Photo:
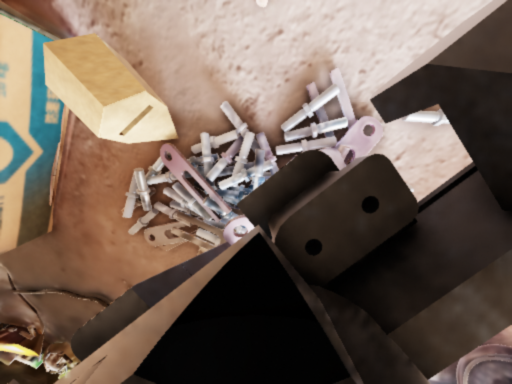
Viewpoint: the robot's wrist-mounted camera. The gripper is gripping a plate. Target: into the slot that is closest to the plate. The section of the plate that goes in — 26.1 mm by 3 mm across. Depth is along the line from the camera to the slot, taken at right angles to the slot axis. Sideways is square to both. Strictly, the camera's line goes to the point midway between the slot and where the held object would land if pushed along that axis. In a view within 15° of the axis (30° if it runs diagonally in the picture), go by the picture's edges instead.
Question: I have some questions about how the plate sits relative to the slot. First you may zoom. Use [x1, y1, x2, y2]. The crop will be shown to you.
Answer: [40, 20, 320, 300]
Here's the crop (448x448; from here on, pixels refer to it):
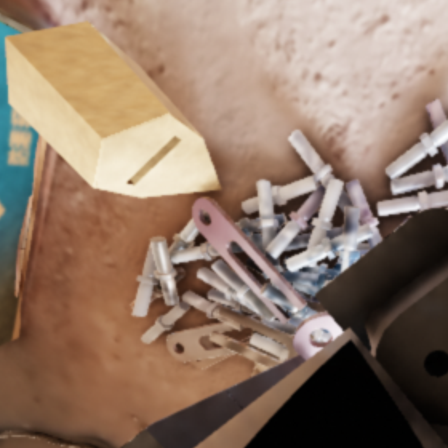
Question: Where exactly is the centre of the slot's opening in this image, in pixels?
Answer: [154, 161]
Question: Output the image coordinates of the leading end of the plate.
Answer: [304, 321]
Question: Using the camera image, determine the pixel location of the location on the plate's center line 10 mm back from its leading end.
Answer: [320, 336]
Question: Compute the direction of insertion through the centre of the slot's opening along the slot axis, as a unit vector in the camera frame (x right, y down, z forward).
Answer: [-0.65, -0.75, -0.14]
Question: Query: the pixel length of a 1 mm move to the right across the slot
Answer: 2.6
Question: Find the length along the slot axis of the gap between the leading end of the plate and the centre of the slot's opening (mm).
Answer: 88 mm
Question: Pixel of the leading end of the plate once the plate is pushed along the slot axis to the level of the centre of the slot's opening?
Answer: [138, 142]
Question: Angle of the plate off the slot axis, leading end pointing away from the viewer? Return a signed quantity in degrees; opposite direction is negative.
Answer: -14
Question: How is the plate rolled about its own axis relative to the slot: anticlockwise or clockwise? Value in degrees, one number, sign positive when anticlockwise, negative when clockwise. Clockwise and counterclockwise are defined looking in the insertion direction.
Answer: +9
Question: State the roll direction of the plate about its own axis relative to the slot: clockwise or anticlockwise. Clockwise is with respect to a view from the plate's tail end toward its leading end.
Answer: anticlockwise
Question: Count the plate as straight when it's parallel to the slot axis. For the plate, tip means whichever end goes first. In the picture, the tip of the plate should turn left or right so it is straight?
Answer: right
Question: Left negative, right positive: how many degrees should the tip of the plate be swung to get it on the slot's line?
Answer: 3°
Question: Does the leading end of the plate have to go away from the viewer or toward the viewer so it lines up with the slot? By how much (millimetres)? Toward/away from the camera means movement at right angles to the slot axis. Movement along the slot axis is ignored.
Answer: away, 13 mm
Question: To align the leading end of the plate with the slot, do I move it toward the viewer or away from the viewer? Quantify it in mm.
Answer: away, 13 mm
